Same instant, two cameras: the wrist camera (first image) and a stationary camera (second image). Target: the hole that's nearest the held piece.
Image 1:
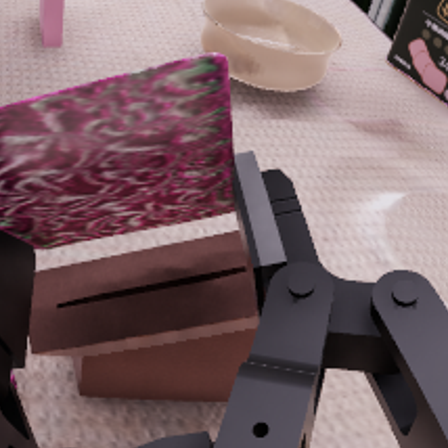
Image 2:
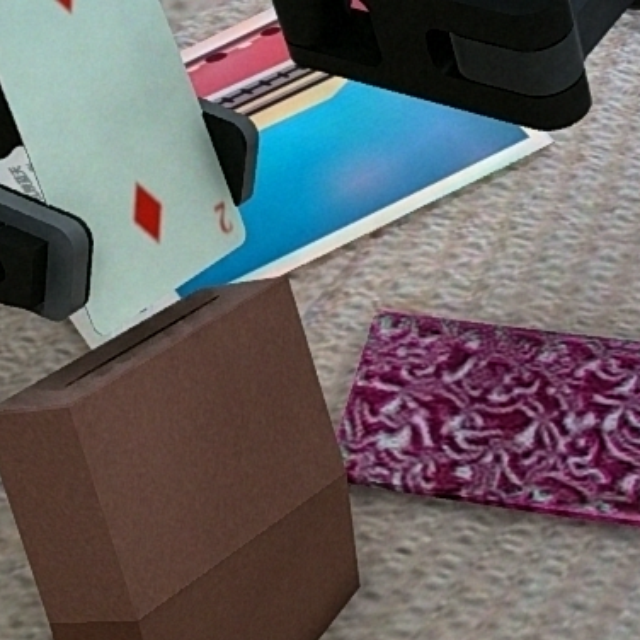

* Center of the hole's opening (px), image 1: (148, 288)
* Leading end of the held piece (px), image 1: (136, 231)
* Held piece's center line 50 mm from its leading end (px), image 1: (88, 180)
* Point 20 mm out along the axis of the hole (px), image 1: (131, 278)
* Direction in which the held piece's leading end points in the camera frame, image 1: [0.18, 0.16, 0.97]
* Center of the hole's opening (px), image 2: (144, 340)
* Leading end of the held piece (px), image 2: (176, 287)
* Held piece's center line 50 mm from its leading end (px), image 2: (91, 69)
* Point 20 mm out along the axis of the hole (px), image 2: (117, 254)
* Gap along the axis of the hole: 11 mm
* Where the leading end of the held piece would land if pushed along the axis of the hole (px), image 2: (191, 335)
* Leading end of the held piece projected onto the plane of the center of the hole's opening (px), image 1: (145, 239)

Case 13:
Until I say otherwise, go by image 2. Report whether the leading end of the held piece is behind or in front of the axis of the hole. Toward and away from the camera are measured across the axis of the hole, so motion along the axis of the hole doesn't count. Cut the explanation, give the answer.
In front

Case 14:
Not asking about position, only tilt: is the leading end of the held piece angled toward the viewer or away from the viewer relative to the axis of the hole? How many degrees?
0°

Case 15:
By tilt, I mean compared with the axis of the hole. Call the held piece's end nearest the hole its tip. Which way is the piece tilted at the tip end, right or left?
Right

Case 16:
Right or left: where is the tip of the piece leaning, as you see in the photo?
right

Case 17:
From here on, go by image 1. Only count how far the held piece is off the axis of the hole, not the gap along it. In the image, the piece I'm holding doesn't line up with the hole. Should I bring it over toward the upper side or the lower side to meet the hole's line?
lower

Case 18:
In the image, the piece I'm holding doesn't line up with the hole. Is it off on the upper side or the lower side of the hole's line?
upper
